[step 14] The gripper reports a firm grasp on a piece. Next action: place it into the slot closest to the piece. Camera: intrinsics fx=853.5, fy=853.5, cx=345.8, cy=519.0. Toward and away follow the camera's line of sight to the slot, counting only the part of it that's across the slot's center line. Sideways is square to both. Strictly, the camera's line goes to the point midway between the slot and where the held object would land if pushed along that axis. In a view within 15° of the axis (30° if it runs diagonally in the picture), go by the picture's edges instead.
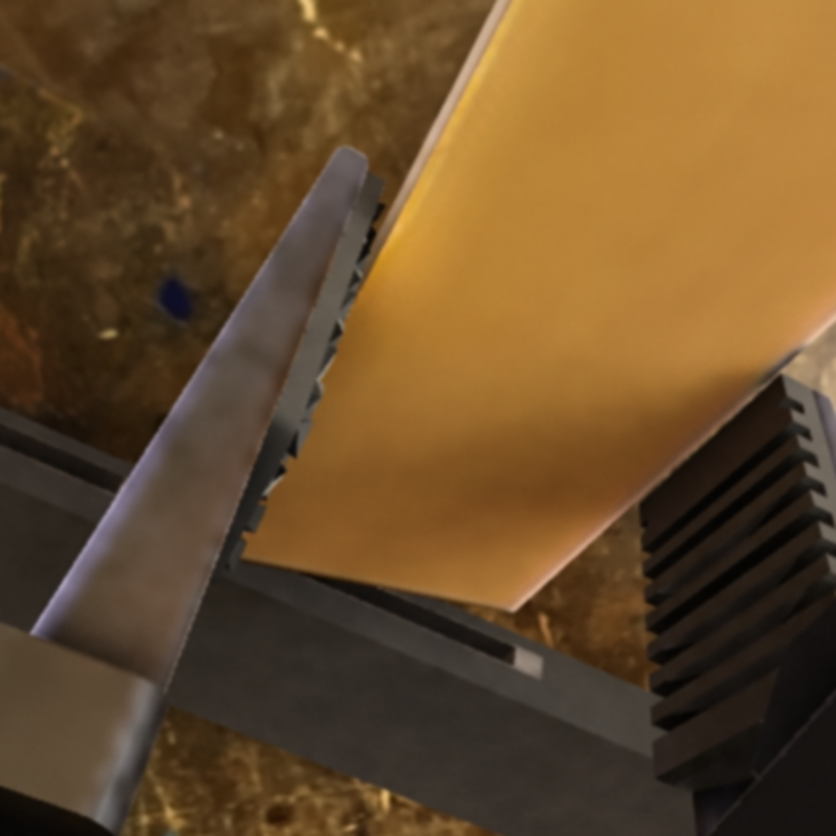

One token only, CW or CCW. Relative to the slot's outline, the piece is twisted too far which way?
CCW
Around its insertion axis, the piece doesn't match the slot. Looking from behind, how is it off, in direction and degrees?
Counter-clockwise by 15°
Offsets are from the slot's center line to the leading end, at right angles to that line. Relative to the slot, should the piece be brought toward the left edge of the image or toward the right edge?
It should be brought toward the right edge.
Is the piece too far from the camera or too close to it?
Too close to the camera, by 20 mm.
